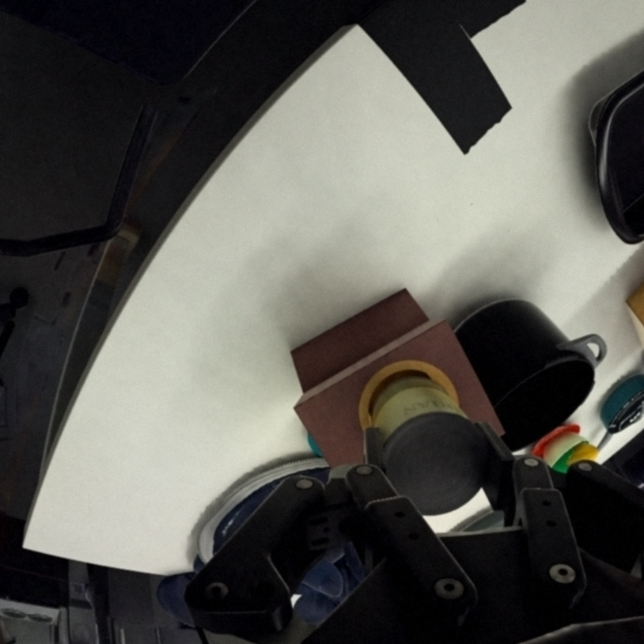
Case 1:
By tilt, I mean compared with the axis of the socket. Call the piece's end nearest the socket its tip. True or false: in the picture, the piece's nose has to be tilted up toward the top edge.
False

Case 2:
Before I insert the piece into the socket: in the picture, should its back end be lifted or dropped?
Lifted

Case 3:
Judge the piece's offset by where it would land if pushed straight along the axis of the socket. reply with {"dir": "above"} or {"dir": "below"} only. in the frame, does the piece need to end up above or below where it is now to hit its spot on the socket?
{"dir": "above"}
